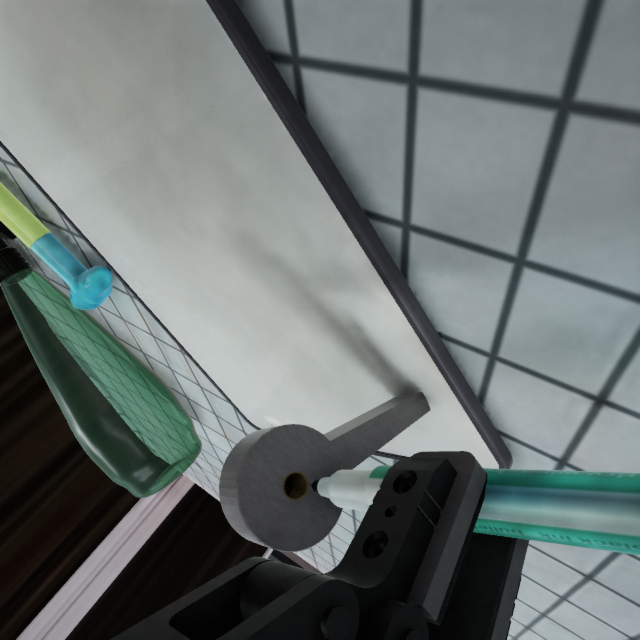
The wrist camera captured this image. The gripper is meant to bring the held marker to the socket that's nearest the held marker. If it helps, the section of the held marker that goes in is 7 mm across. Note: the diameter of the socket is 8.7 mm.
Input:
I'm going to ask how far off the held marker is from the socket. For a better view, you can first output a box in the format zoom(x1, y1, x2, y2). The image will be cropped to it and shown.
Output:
zoom(260, 430, 360, 530)
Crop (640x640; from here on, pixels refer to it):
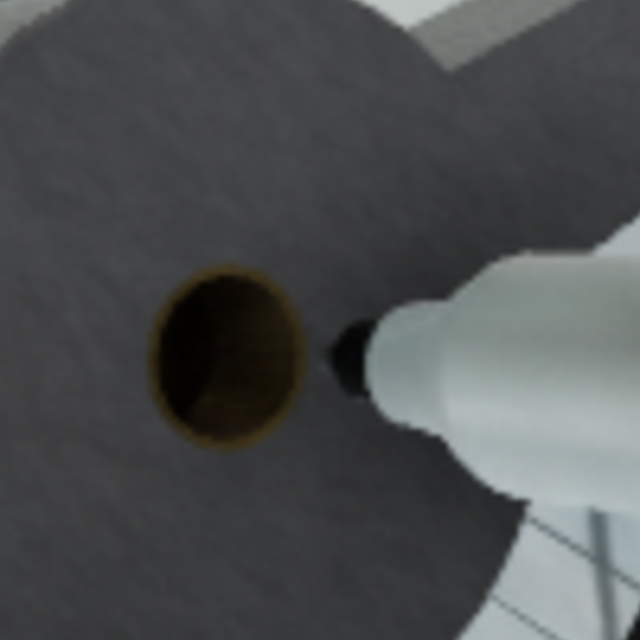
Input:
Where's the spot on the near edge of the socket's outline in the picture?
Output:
[156, 352]
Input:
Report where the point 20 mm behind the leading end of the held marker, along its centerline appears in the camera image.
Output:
[574, 377]
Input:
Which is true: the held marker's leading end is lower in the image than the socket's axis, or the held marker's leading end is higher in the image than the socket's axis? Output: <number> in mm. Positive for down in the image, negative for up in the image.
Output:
-0.4
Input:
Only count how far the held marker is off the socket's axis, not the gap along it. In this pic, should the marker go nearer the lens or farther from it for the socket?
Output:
Nearer
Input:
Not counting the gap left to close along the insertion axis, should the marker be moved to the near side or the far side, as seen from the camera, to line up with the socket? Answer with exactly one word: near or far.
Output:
near
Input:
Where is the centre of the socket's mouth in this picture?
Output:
[227, 357]
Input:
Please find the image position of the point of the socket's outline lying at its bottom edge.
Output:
[221, 440]
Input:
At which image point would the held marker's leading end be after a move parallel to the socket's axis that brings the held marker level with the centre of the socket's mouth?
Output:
[316, 356]
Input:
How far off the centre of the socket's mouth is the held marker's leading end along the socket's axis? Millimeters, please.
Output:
1.8 mm
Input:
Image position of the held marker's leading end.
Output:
[331, 357]
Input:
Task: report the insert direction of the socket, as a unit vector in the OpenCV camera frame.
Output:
[-0.48, 0.26, 0.84]
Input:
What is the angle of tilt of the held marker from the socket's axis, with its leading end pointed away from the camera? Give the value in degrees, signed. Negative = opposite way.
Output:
-11
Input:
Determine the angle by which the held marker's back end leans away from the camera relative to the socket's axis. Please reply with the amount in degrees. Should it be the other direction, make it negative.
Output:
+11
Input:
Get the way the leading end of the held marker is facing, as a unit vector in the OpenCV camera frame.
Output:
[-0.63, 0.21, 0.75]
